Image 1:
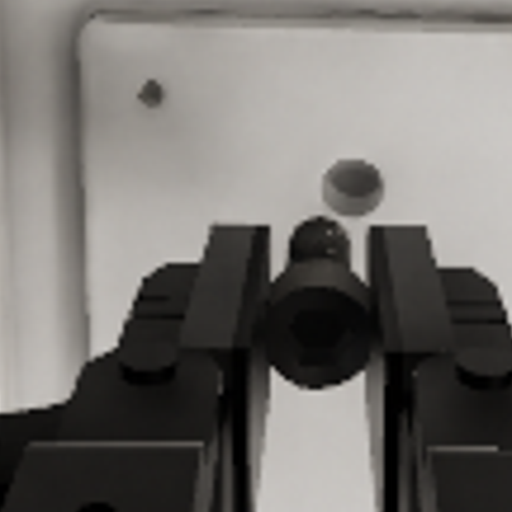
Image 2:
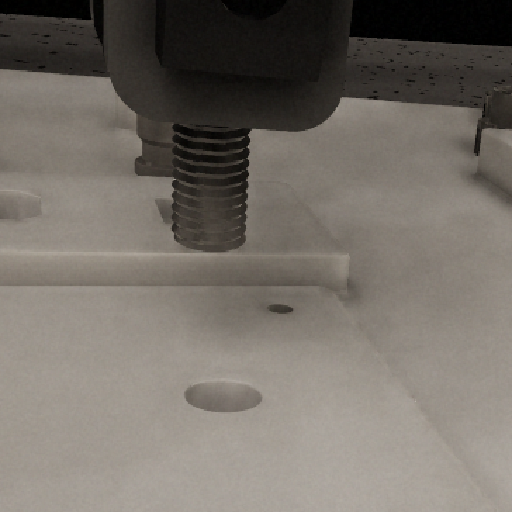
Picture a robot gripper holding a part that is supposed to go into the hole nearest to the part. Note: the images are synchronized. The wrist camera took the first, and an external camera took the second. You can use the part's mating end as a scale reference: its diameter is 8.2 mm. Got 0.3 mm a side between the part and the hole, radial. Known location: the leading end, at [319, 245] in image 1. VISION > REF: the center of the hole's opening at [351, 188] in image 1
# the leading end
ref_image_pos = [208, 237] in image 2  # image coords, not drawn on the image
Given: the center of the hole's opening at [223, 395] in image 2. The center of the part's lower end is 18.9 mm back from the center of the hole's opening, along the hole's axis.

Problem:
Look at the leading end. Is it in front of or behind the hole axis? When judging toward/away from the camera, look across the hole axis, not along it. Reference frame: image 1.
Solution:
behind
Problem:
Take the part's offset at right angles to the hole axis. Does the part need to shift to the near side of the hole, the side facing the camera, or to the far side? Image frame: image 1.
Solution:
near
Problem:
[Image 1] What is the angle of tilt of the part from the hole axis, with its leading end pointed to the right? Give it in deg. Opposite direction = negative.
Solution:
-5.0
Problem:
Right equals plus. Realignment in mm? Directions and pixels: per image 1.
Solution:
2.4 mm
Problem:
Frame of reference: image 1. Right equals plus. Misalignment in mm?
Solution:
-2.4 mm
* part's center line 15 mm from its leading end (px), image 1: [318, 291]
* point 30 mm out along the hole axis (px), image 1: [334, 266]
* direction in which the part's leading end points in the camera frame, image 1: [0.03, -0.25, 0.97]
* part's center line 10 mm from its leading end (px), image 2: [211, 153]
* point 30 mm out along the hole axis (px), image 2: [230, 147]
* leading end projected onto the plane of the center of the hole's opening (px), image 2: [205, 385]
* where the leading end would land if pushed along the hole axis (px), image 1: [331, 198]
